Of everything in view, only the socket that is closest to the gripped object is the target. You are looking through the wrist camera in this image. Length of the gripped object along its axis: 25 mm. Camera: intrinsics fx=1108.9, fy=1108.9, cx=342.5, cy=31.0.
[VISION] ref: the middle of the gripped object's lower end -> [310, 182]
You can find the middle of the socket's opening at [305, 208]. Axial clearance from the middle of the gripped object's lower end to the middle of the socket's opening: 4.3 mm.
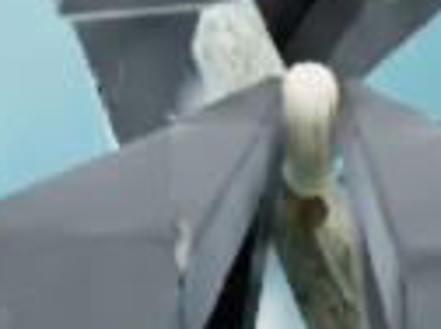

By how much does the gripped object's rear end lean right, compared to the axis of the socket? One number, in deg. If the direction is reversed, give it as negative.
-14
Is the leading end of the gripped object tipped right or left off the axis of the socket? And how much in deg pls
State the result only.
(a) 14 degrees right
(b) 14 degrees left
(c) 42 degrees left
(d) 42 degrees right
a
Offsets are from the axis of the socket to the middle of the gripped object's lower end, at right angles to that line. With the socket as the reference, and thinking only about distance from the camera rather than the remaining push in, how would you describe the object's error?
Further from the camera than the target
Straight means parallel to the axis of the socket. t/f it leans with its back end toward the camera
true
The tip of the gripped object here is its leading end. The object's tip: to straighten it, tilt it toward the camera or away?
Toward, by 7°.
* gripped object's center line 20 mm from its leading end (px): [309, 98]
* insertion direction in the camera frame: [-0.29, 0.70, 0.66]
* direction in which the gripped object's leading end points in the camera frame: [-0.02, 0.70, 0.71]
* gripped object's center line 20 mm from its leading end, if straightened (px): [347, 99]
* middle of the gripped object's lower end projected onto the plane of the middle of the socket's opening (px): [303, 198]
